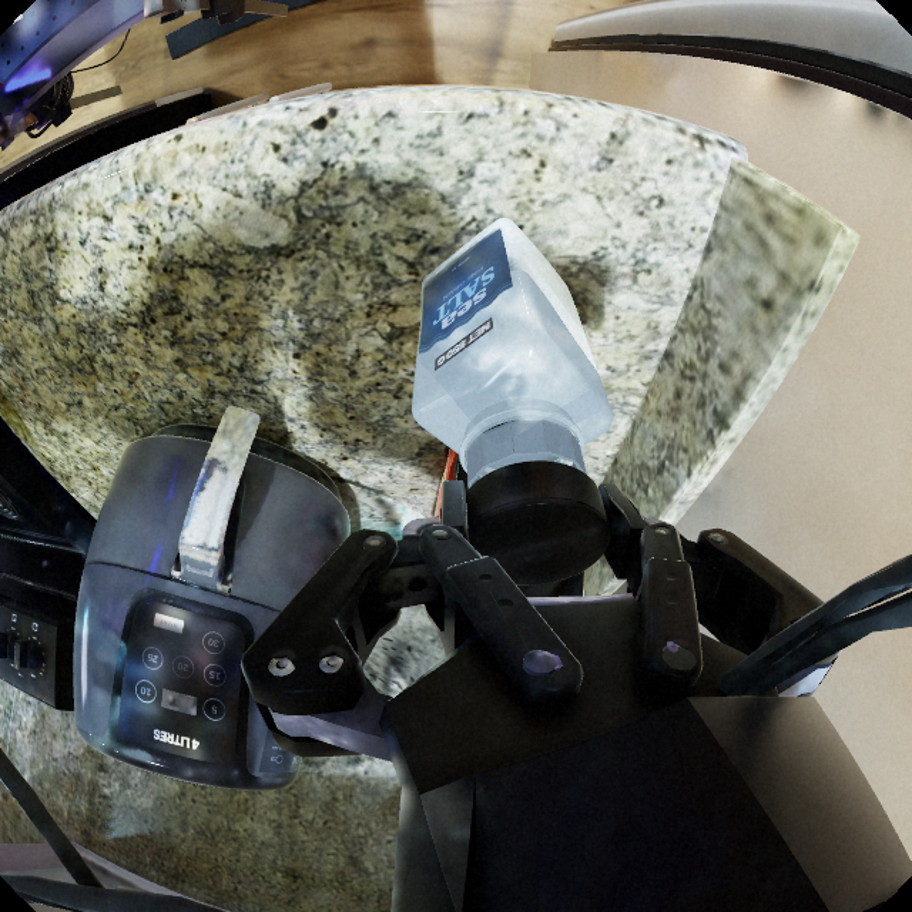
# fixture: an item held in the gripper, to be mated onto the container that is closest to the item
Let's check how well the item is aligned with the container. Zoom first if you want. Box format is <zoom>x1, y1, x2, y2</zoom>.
<zoom>390, 370, 610, 590</zoom>
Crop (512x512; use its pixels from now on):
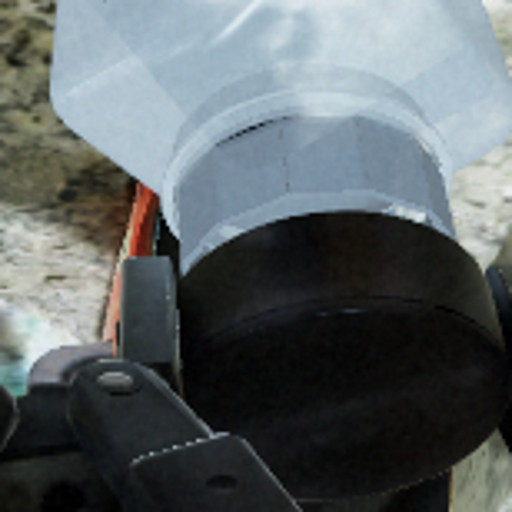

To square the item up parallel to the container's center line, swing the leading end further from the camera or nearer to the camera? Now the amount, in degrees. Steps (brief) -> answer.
If it were straight, the item would be seen about 60° from end-on
It's seen about 53° from end-on
Its tail end leans 60 - 53 = 7° nearer to the camera, so its leading end points further from the camera
Answer: 7° nearer

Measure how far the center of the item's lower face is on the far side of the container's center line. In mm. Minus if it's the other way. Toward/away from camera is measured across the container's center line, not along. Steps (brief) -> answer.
Leading end at [329, 324], container at [320, 276]
Gap along the axis ≈ 11.9 mm
Pushed straight on, it lands at [321, 264]
Its miss has a component of 11.9 px nearer to the camera
Scale that way ≈ 3.12 px/mm
Offset = 11.9 / 3.12 = 3.8 mm
Answer: -3.8

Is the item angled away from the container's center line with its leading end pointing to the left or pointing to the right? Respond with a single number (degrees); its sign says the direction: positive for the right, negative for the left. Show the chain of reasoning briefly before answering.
Leading end at [329, 324]
10 mm back along its center line: [334, 374]
If it were straight, that would be at [335, 378]
The difference has a component of 0.4 px to the left
At about 6.25 px/mm, that's 0.4 / 6.25 = 0.1 mm
Its tail end leans asin(0.1 / 10) = 1° that way, so its leading end points to the right
Answer: +1

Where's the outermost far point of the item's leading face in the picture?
[339, 412]

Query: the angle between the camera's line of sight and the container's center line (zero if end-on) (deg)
58

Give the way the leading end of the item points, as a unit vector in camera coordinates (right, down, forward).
[0.02, -0.71, 0.70]

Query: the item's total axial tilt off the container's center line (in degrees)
7
